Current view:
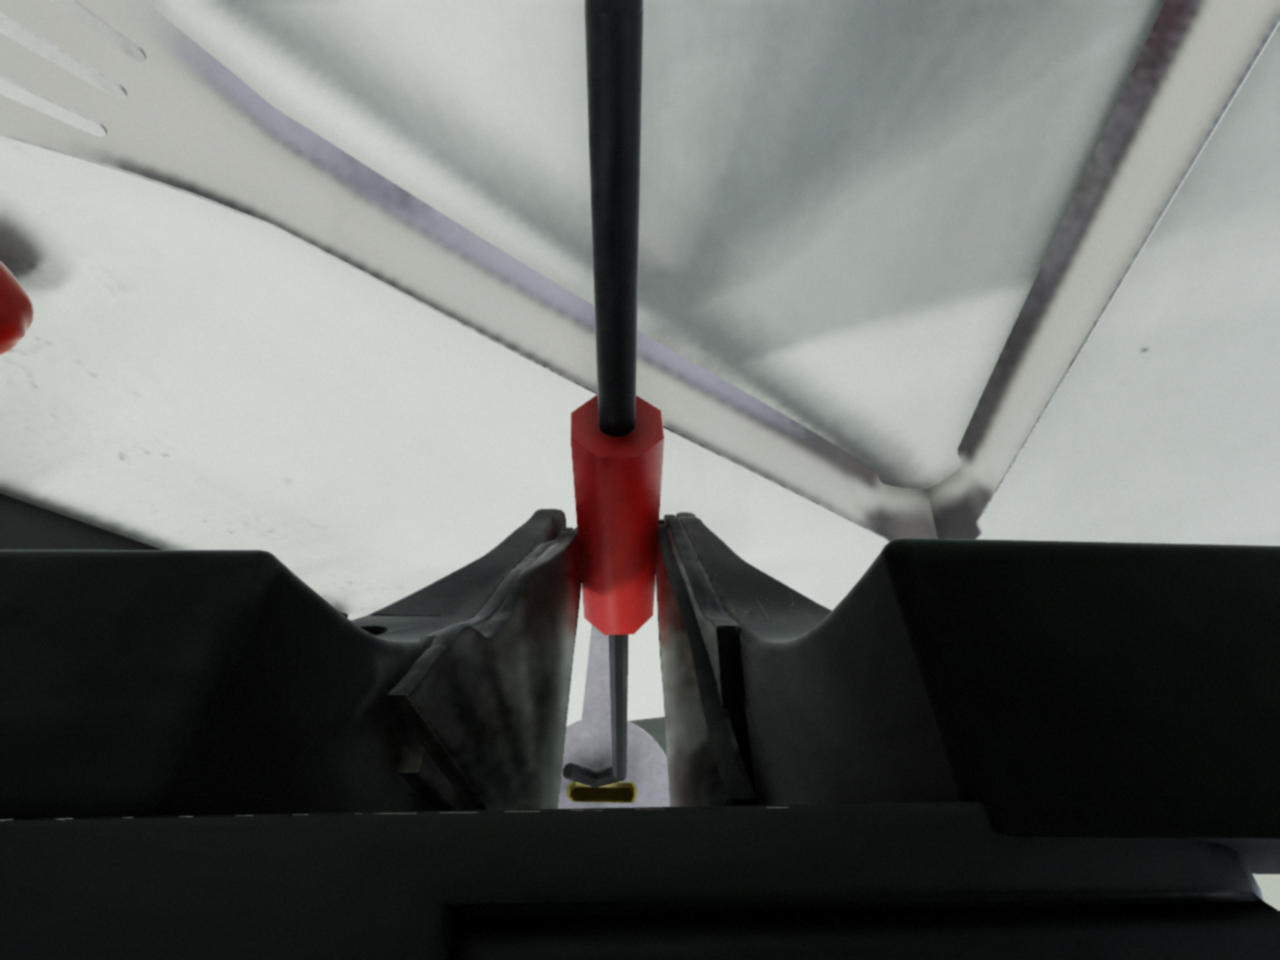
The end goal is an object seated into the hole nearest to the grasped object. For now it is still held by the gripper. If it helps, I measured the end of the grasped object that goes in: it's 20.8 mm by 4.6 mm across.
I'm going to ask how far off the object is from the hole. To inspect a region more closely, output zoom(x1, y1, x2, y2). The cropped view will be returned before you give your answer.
zoom(520, 690, 650, 820)
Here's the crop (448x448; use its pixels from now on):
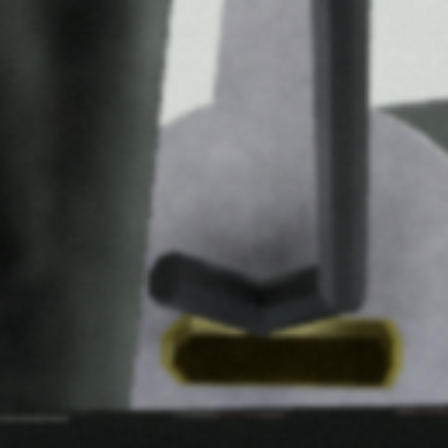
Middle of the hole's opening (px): (281, 351)
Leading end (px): (264, 317)
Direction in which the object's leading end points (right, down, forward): [-0.02, 0.66, 0.75]
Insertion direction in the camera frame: [-0.06, 0.51, 0.86]

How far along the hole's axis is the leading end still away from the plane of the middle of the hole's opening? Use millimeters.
Unclear when looking along the axis: roughly 0 to 14 mm. A side view would settle it.
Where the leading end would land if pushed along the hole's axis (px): (263, 324)
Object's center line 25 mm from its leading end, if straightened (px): (267, 274)

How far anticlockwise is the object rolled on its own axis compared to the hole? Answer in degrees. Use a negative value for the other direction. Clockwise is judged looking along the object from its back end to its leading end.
3

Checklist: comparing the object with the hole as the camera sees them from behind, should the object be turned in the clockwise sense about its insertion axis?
Yes

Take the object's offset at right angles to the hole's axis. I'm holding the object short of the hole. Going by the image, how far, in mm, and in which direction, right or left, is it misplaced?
1.9 mm, left

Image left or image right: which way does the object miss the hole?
Image left

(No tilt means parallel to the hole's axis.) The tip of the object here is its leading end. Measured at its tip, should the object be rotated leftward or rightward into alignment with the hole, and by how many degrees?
Leftward, 3°

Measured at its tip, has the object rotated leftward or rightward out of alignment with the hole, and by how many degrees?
Rightward, 3°

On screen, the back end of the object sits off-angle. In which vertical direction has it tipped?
Up

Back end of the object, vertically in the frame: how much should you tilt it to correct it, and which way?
10°, down

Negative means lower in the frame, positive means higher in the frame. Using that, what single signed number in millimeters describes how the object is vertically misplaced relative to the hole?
+2.5 mm

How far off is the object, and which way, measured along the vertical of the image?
2.5 mm toward the top
